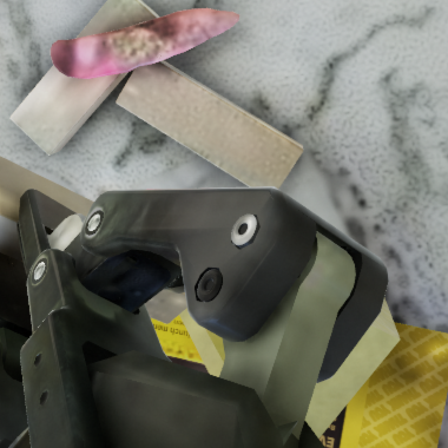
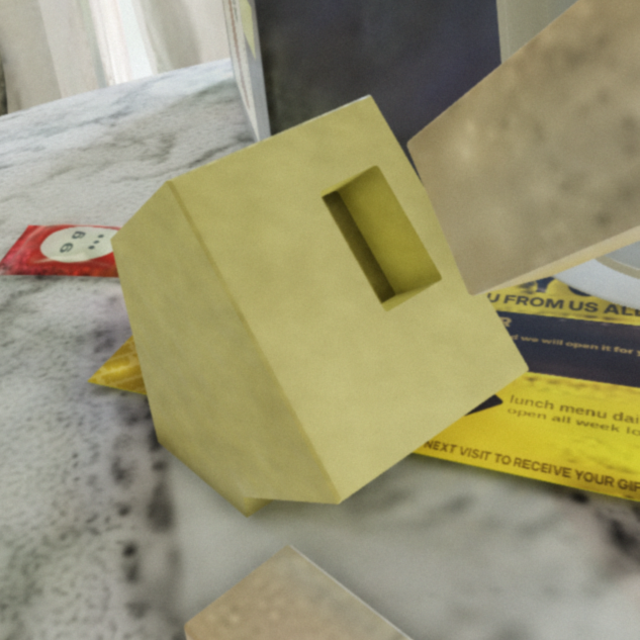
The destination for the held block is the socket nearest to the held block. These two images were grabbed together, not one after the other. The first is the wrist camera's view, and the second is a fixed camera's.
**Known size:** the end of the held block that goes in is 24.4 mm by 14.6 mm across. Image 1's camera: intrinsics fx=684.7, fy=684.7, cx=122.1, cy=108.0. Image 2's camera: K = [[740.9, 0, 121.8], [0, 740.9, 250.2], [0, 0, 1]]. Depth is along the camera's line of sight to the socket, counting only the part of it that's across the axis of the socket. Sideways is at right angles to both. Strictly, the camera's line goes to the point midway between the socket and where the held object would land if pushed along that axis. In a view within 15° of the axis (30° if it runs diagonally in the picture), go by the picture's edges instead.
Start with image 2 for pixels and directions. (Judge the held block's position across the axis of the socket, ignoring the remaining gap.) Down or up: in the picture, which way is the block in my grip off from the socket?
down
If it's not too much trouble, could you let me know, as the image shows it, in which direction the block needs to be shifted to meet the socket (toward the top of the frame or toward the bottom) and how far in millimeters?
Toward the top of the frame, 2.4 mm
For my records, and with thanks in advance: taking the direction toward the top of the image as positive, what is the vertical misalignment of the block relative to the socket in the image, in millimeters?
-2.4 mm
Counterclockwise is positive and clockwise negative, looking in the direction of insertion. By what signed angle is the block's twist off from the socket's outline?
-14°
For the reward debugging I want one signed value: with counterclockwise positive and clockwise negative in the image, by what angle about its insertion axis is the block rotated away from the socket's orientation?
-14°
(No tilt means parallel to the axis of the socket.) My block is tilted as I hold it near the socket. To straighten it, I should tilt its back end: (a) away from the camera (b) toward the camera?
a
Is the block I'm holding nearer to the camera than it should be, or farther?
It's nearer than it should be.
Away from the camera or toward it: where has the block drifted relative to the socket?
Toward it
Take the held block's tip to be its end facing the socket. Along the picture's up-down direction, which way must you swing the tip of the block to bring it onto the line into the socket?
Upward
